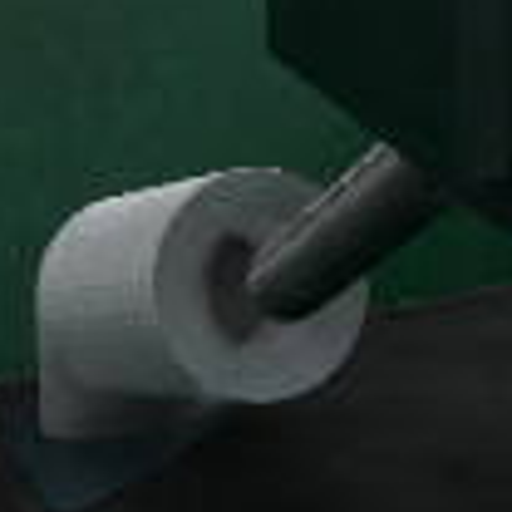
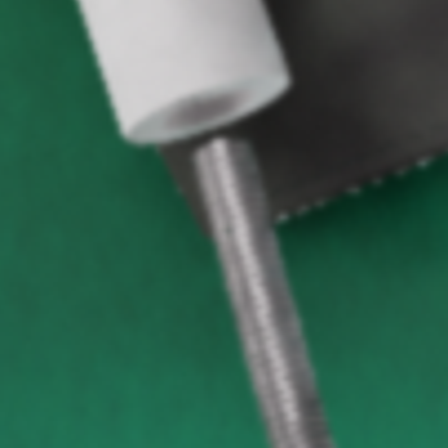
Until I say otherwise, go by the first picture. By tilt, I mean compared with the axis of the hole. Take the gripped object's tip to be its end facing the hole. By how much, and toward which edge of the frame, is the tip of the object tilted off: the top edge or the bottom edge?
14.9° toward the bottom edge
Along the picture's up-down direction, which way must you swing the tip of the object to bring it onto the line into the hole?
Upward
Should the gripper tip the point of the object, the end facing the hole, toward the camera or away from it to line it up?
Toward the camera
